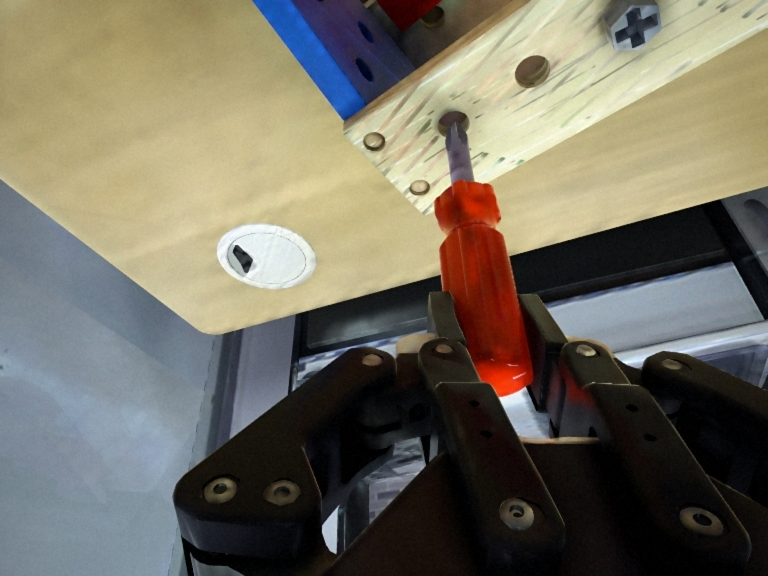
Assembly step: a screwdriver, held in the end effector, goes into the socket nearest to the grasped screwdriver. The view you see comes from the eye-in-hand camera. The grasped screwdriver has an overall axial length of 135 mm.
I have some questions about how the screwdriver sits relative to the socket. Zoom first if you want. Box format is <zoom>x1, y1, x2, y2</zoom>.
<zoom>390, 40, 500, 150</zoom>
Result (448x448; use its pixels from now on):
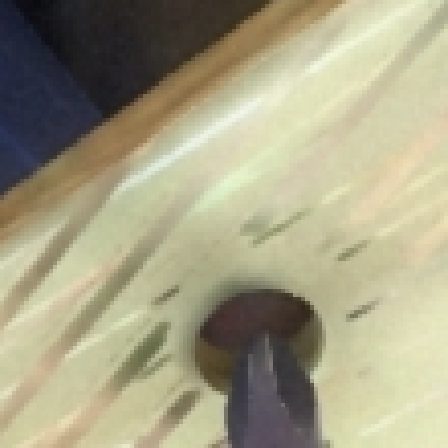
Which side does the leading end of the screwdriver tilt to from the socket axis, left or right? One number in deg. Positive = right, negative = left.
0.8
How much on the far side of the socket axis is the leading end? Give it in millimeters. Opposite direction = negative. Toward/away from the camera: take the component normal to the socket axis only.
-3
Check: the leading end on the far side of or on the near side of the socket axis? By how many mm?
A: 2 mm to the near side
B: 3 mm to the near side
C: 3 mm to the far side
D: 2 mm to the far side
B
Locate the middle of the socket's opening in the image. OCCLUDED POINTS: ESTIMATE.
(260, 346)
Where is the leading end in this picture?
(262, 347)
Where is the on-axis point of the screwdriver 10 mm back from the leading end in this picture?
(269, 398)
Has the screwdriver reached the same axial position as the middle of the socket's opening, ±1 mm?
No
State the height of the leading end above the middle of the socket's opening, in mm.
5
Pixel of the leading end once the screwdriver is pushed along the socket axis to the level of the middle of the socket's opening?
(257, 321)
